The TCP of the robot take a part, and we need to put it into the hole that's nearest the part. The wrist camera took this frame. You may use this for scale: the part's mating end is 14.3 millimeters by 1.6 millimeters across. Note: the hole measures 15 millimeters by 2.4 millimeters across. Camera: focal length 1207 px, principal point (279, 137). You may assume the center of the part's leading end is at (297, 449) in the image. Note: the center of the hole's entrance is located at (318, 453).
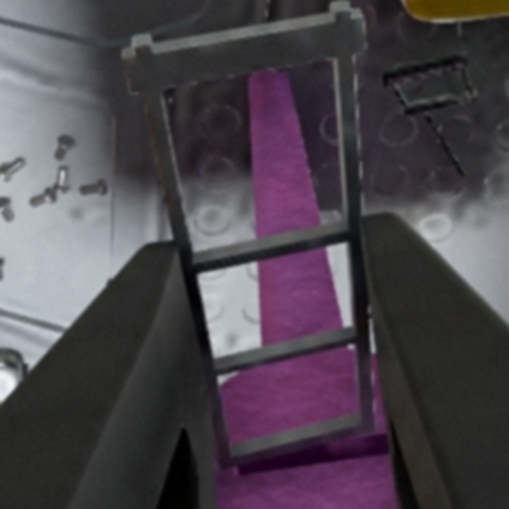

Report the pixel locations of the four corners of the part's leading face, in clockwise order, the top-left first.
(216, 459), (374, 427), (379, 440), (219, 473)

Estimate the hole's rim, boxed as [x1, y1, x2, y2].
[233, 430, 405, 476]

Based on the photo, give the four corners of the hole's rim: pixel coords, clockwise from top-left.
(233, 455), (401, 430), (405, 451), (234, 476)

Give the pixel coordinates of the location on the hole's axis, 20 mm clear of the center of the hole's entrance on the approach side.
(292, 281)

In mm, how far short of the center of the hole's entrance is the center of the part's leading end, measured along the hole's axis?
1.1 mm

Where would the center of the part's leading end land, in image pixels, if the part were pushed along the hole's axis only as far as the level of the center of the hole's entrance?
(299, 457)

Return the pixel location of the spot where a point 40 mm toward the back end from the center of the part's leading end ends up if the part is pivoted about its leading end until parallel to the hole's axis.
(232, 55)

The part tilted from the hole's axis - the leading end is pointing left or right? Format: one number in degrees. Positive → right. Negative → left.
-0.9

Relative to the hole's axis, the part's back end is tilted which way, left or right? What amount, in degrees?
right, 0.9°

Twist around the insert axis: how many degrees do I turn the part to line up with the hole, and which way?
5.1°, clockwise

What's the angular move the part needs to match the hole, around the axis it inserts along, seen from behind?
5.1 degrees clockwise

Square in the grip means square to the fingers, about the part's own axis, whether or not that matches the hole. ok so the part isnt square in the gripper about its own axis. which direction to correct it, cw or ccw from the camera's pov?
cw

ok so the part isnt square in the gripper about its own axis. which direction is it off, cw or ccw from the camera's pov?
ccw
